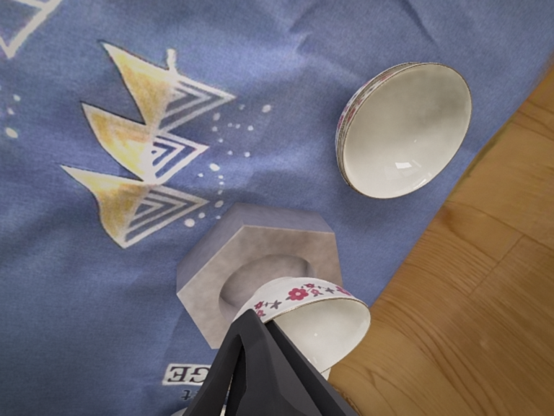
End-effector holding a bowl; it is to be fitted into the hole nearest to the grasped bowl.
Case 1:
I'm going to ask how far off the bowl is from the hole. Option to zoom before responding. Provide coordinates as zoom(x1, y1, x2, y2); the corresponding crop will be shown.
zoom(100, 86, 430, 416)
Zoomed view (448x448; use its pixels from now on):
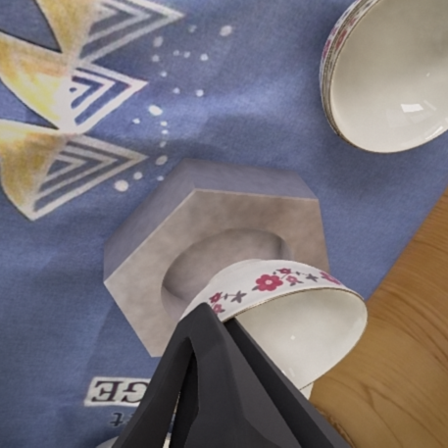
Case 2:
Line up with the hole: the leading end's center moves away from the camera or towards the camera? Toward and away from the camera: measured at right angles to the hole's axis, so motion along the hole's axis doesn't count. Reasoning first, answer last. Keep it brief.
Leading end at (241, 286), hole at (230, 283)
Gap along the axis ≈ 33.4 mm
Pushed straight in, it lands at (224, 242)
Its miss has a component of 40.4 px towards the camera
Scale that way ≈ 1.24 px/mm
Offset = 40.4 / 1.24 = 32.6 mm
Final answer: Away
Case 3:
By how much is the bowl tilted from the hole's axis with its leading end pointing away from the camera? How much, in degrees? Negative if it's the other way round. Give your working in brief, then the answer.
If it were straight, the bowl would be seen about 49° from end-on
It's seen about 57° from end-on
Its tail end leans 57 - 49 = 8° away from the camera, so its leading end points towards the camera
Final answer: -8
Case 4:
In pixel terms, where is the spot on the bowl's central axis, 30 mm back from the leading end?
(264, 342)
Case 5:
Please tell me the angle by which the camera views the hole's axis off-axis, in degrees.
48°
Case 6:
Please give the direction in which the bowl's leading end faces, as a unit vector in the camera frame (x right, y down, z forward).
[-0.33, -0.58, 0.74]
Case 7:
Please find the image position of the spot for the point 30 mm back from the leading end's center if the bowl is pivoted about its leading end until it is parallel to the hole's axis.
(261, 338)
